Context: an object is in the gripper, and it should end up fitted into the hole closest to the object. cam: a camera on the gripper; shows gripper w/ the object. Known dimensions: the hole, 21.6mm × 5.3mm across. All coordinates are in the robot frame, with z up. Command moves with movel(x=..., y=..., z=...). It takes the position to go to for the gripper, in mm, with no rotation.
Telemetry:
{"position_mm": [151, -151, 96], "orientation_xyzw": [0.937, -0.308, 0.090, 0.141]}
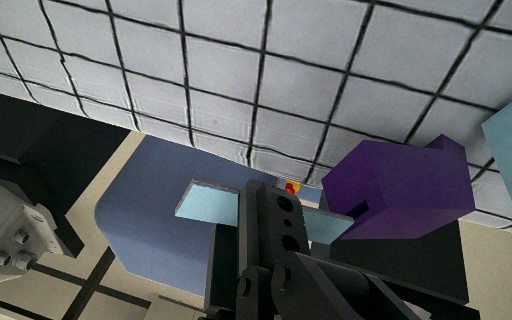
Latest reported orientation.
[0.937, -0.308, 0.090, 0.141]
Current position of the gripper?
[151, -151, 96]
